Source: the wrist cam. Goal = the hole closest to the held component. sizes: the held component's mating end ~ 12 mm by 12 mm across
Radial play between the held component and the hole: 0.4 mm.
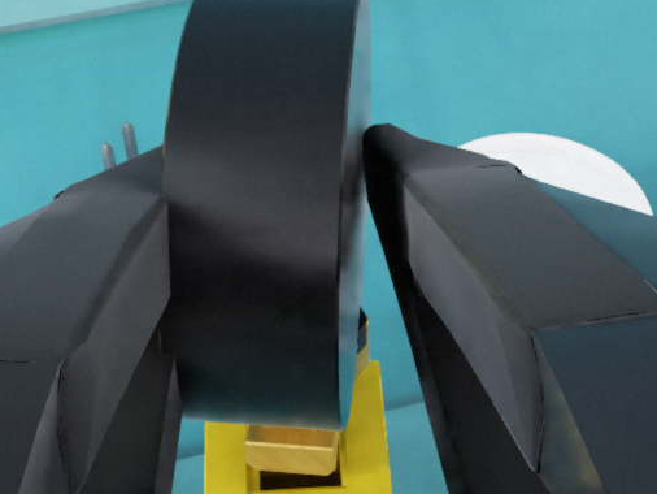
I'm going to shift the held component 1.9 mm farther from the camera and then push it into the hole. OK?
Not yet. Roll the held component 8.4° counterclockwise, as seen from its upper end. Then make that move, and slide it straight in.
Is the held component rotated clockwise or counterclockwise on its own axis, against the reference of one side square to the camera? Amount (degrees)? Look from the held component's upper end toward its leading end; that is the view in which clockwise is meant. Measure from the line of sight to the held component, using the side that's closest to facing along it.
9.8° clockwise
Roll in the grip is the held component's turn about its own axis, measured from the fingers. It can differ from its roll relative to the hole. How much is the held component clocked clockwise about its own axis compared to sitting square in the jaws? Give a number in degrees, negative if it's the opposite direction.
8.0
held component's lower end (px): (296, 440)
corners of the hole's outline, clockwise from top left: (249, 405), (338, 400), (344, 484), (250, 489)
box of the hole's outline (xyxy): [249, 400, 344, 489]
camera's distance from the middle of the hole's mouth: 20.3 cm
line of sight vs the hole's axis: 29.7°
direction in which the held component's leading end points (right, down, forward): [0.05, 0.76, 0.65]
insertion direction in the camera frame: [0.05, 0.74, 0.67]
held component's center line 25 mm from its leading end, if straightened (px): (287, 337)
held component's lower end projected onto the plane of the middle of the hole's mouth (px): (297, 456)
